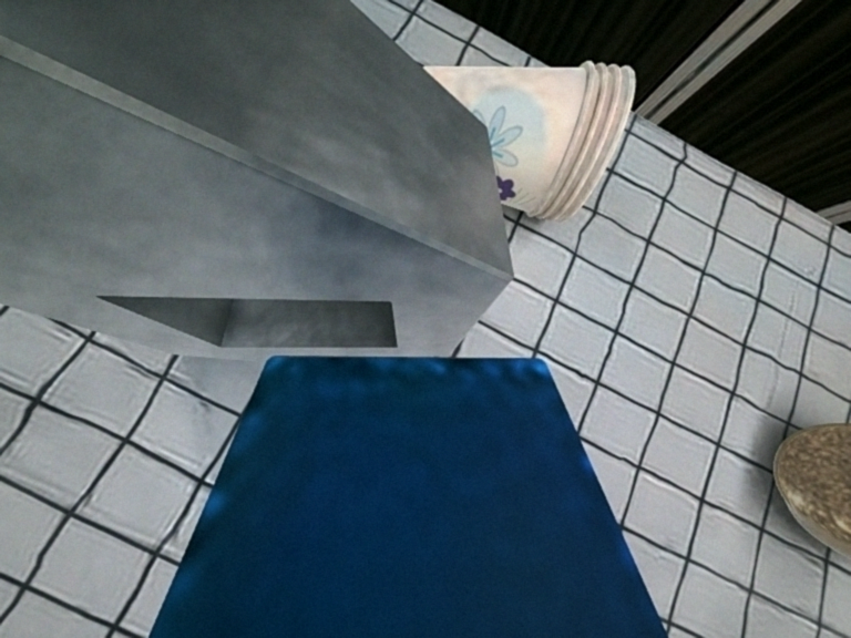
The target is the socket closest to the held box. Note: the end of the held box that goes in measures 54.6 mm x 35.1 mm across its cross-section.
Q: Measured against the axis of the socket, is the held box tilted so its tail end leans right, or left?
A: Left

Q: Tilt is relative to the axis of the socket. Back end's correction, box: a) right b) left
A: a

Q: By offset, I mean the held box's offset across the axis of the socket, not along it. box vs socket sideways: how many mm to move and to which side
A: 31 mm, left

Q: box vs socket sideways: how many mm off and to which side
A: 31 mm, right

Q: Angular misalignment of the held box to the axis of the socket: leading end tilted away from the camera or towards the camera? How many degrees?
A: 21° away

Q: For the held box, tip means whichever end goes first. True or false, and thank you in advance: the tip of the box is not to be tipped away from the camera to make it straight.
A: True

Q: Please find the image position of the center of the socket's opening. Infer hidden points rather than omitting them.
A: (290, 329)

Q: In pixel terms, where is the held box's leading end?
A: (412, 393)

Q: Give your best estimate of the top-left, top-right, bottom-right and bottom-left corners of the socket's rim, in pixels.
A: (92, 295), (398, 301), (397, 347), (220, 347)

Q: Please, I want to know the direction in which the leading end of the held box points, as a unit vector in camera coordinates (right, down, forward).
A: [-0.06, -0.73, 0.68]

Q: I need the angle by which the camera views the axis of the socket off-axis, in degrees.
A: 72

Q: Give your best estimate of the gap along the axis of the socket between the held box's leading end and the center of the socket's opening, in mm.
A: 17

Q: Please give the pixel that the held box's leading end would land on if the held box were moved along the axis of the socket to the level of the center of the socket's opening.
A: (411, 328)
